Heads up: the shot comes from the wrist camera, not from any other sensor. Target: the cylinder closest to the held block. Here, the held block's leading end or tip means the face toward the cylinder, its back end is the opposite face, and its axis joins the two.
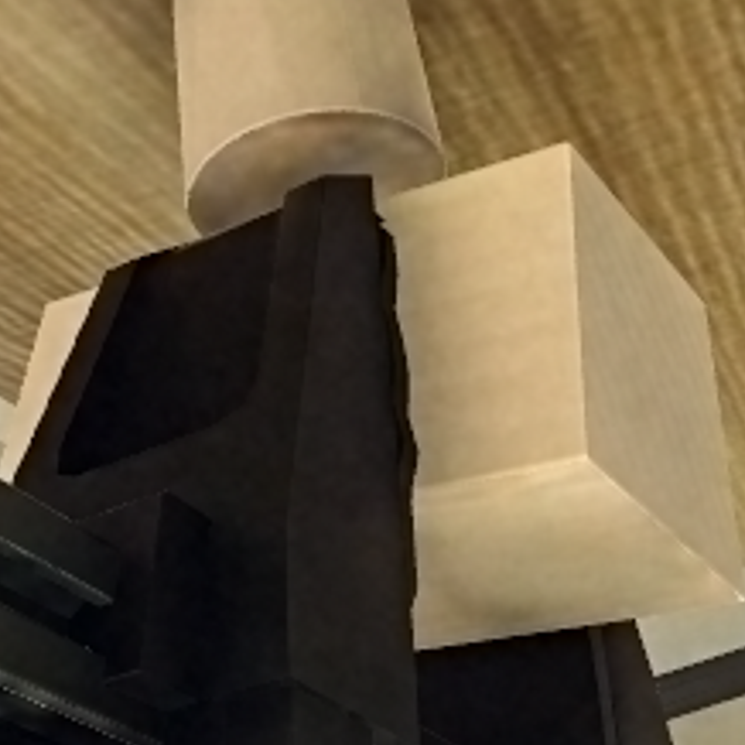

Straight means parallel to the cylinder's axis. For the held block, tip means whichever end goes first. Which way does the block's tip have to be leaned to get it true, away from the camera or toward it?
Toward
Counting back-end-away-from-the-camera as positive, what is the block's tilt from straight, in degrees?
-2 degrees
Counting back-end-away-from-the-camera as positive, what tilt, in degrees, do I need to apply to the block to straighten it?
2 degrees
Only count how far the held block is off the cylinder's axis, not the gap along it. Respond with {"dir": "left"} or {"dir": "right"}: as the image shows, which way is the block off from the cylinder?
{"dir": "right"}
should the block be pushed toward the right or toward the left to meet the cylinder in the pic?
toward the left
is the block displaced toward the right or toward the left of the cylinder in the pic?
toward the right
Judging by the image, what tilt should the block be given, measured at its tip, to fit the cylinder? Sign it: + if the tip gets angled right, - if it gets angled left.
-14°
